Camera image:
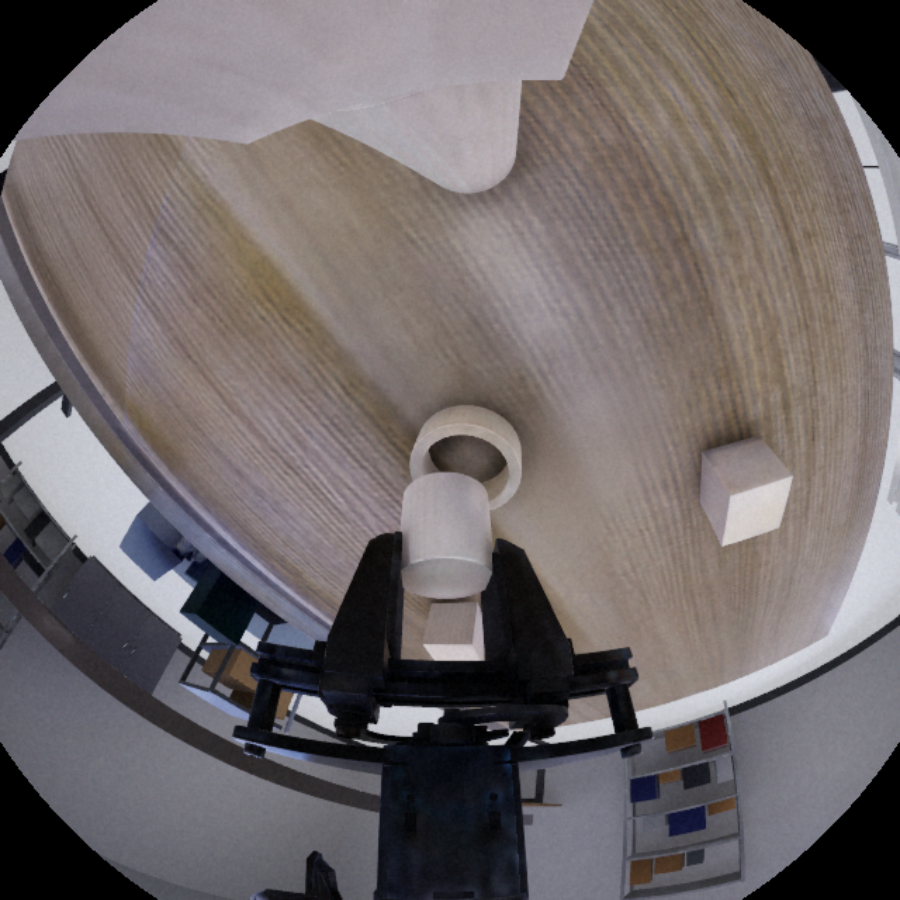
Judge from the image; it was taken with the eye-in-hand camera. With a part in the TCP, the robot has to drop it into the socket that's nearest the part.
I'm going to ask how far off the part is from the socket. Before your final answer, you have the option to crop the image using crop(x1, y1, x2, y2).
crop(350, 440, 590, 680)
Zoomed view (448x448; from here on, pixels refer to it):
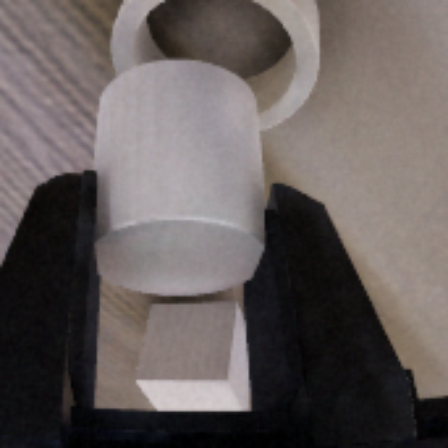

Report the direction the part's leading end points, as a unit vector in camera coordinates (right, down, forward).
[-0.01, -0.70, 0.72]

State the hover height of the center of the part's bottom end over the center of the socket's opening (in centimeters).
1.3 cm

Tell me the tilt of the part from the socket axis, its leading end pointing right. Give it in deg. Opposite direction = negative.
-10.1

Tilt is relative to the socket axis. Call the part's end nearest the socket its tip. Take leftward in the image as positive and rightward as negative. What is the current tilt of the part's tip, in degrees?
10.1°

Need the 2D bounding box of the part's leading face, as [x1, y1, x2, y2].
[99, 58, 256, 155]

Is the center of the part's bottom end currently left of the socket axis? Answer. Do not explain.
Yes

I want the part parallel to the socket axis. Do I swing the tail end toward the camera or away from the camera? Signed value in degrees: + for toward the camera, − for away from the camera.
9.0

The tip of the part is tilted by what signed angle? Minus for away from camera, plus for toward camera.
+9.0°

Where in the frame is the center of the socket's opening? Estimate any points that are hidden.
x=213, y=62

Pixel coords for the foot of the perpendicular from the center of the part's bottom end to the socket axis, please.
x=204, y=105

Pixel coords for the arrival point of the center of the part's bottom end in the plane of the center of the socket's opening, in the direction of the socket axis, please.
x=188, y=68

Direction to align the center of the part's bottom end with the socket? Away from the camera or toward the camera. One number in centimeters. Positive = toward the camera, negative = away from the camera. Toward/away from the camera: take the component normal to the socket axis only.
0.3

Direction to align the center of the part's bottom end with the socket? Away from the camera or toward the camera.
Toward

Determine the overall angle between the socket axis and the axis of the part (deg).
13.5 degrees
